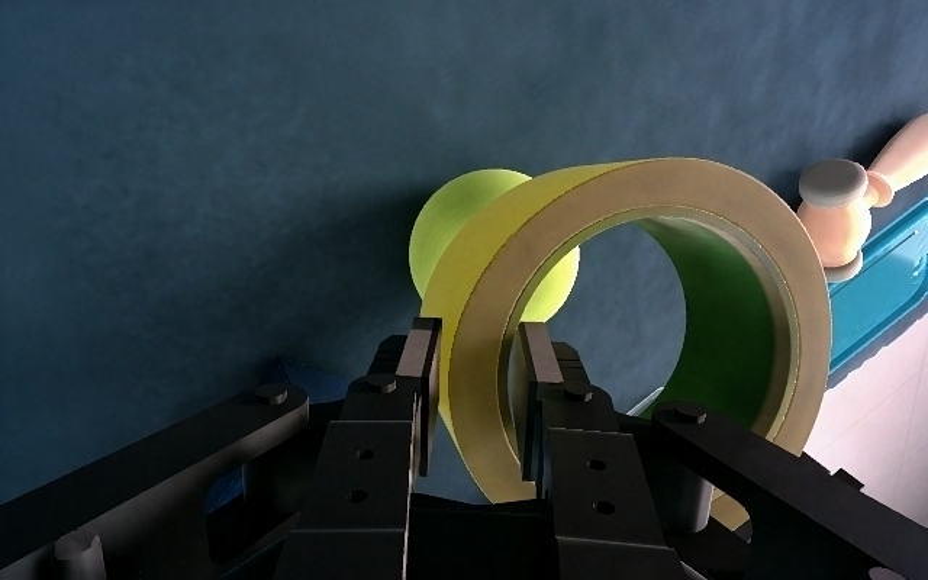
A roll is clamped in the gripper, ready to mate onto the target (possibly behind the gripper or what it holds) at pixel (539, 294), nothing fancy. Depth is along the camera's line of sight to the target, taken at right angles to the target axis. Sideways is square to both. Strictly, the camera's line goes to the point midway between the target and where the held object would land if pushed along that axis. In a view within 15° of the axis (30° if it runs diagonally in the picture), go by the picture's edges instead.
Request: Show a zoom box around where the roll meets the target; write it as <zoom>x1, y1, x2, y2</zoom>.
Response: <zoom>290, 40, 770, 520</zoom>
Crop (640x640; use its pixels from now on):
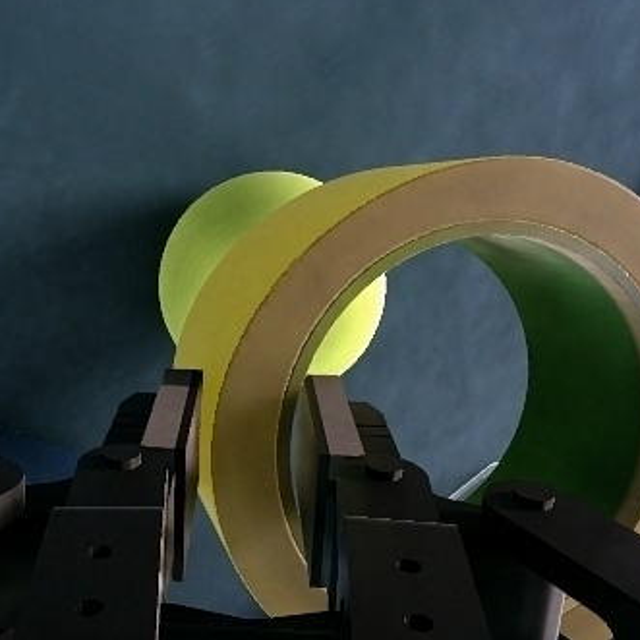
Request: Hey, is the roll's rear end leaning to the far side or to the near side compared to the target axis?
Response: Near side
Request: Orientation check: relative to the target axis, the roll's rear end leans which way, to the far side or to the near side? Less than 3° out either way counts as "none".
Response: Near side
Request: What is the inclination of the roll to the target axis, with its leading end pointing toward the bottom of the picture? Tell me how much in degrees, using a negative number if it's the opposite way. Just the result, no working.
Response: 5.1
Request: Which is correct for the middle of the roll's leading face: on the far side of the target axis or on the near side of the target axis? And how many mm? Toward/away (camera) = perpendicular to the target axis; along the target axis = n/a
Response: 0.4 mm to the far side
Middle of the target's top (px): (332,338)
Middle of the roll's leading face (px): (386,382)
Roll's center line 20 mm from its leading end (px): (421,401)
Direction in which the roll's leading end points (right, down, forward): [-0.21, -0.15, 0.97]
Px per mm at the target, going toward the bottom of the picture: 3.8
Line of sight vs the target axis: 46.7°
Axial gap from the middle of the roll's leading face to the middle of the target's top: 22.5 mm
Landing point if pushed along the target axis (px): (334,338)
